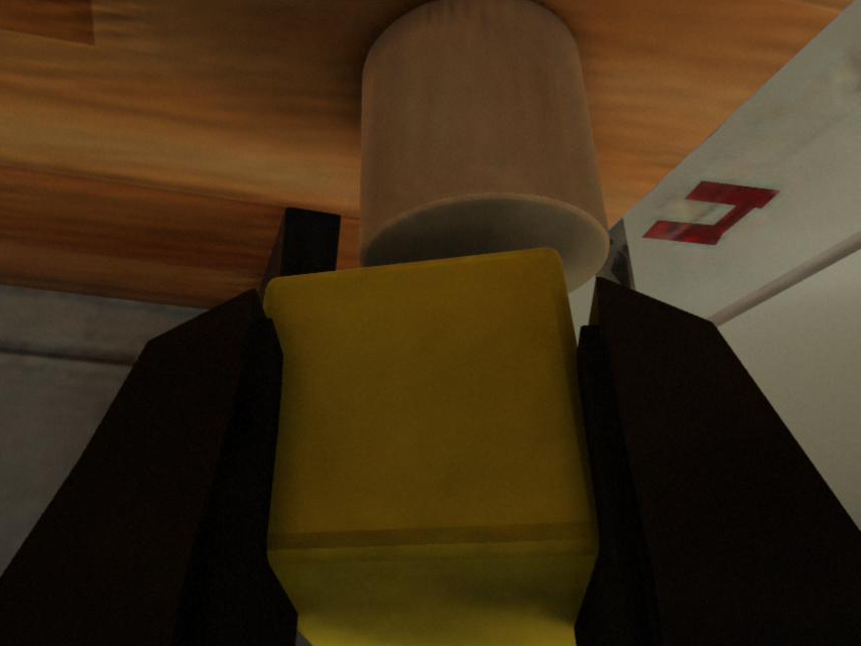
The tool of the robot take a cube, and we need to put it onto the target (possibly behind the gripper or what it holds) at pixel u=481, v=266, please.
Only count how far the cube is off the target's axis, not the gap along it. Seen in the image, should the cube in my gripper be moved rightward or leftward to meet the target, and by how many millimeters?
Rightward, 6.6 mm
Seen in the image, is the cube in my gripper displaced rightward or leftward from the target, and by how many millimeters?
Leftward, 6.6 mm
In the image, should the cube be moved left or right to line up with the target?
Right
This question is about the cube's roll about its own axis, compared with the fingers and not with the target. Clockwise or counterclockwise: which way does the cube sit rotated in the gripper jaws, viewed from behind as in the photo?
Counterclockwise
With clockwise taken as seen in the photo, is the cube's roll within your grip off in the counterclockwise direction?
Yes
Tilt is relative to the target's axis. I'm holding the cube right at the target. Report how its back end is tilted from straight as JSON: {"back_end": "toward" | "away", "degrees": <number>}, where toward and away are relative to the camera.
{"back_end": "toward", "degrees": 12}
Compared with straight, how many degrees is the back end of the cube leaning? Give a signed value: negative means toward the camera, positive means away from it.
-12°
